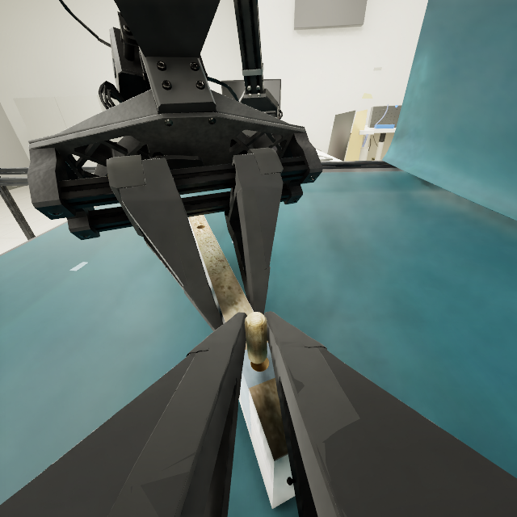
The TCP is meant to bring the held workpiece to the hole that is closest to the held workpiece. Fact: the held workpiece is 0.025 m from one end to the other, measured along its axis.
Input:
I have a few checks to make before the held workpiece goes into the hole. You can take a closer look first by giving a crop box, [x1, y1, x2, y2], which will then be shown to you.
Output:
[190, 300, 300, 410]
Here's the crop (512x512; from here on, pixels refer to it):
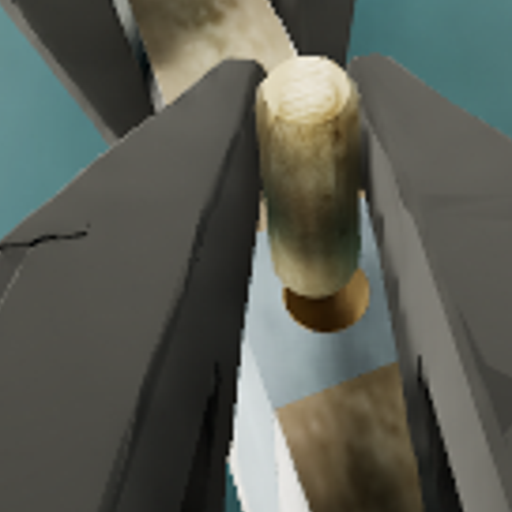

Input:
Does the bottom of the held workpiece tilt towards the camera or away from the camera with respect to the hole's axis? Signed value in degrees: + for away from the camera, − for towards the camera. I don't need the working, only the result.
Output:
+6

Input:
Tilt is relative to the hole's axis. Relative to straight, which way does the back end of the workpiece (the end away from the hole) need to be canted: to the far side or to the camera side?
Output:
Far side

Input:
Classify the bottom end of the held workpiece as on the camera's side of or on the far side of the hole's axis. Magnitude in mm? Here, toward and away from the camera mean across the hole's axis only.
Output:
0 mm

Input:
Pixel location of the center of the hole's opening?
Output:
[326, 292]

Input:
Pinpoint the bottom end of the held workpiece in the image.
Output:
[316, 262]

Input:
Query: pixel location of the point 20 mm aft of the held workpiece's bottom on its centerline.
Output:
[308, 127]

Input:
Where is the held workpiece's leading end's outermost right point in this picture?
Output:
[360, 260]

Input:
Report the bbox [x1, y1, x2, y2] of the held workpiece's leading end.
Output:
[271, 222, 360, 306]

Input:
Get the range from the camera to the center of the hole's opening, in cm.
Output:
10.8 cm

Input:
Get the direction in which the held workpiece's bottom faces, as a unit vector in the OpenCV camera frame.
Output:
[0.03, 0.79, 0.61]

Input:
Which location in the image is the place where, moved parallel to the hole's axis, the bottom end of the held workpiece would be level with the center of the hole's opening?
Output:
[317, 295]

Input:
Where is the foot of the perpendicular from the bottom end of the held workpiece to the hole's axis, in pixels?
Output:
[325, 259]

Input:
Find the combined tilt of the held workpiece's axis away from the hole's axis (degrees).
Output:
6 deg
